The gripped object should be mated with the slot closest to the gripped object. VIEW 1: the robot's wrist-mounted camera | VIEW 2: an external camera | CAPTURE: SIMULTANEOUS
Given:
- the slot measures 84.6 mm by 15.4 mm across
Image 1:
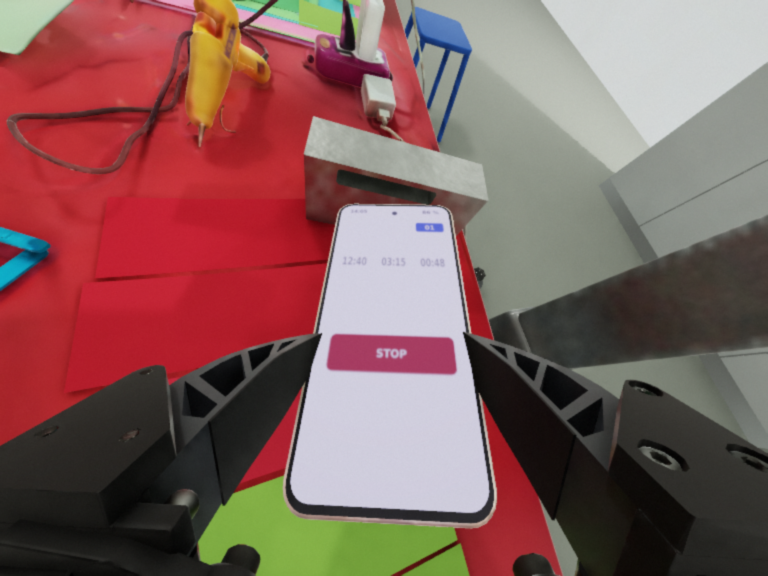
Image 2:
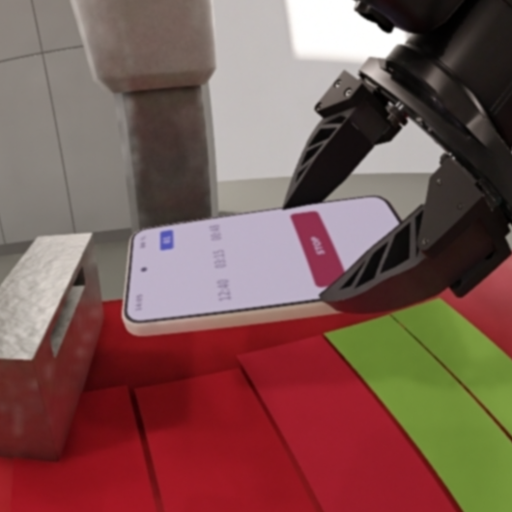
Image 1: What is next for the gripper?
Tilt the gripped object's tail end 8 deg to the far side, pivoting on its leading end. Roll it 16 deg clockwise, as seen from its tail end. Move the gripped object 6.1 mm left and 15.1 mm to the far side. Then guide it straight in.
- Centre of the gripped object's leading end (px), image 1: [394, 208]
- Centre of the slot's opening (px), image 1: [387, 188]
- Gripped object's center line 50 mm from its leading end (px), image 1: [393, 263]
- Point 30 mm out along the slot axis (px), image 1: [386, 216]
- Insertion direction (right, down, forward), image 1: [0.04, -0.91, 0.41]
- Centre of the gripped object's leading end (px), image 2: [127, 278]
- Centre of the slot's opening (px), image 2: [70, 306]
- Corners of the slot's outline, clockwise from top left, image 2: [82, 264], [85, 284], [54, 360], [49, 336]
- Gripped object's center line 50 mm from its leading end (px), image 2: [215, 266]
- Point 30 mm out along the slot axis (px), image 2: [120, 305]
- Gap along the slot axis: 35.6 mm
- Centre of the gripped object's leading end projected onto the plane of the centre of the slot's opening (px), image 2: [66, 280]
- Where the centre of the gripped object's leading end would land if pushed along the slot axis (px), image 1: [395, 173]
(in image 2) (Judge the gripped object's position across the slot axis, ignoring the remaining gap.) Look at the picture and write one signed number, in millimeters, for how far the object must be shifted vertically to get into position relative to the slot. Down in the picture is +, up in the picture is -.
+15.1 mm
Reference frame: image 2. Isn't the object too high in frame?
Yes
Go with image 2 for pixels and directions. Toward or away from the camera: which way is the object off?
Toward the camera
